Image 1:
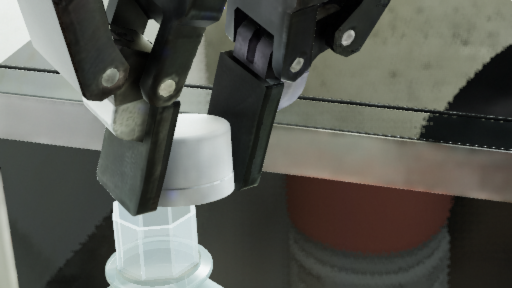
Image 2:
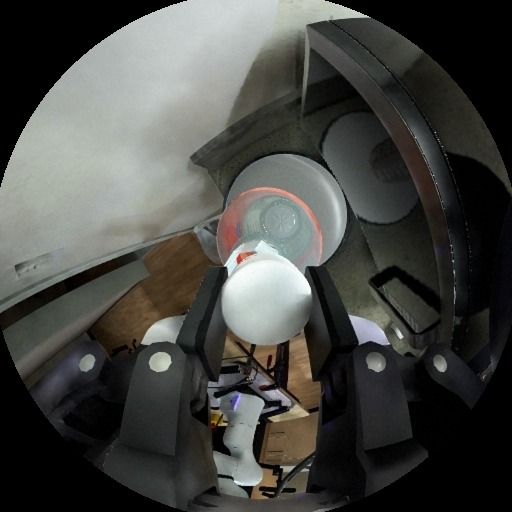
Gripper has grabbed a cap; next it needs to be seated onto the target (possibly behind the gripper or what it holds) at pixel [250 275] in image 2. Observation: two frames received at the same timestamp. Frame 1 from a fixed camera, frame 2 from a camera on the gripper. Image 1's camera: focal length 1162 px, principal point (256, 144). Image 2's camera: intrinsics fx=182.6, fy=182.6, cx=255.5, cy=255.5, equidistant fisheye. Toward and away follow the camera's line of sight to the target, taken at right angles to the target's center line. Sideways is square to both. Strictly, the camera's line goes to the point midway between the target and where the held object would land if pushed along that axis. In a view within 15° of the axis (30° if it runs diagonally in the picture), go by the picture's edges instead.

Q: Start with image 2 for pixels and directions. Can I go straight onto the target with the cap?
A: No. Swing the cap's back end 3 degrees left and 12 degrees away from the camera, pivoting on its leading end. Move the cap 8.3 mm left and 1.3 mm towards the camera. Then push it straight on.
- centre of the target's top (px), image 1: (154, 207)
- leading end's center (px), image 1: (181, 191)
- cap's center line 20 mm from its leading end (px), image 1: (177, 125)
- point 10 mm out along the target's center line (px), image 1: (151, 177)
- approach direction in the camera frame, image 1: [0.03, 0.89, 0.46]
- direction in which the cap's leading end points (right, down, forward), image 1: [0.05, 0.97, 0.25]
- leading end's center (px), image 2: (265, 289)
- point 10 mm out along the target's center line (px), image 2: (245, 285)
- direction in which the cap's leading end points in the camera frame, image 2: [0.04, -0.09, 0.99]
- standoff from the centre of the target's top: 4.3 mm
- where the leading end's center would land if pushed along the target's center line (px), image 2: (266, 285)
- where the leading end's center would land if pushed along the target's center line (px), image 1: (182, 204)
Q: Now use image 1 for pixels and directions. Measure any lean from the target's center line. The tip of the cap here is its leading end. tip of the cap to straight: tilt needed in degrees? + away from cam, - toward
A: +13°
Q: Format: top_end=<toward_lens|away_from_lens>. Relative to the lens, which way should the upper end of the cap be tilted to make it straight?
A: top_end=toward_lens
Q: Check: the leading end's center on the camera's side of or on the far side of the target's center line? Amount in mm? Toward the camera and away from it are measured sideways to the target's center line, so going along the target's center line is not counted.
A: far side, 0.6 mm
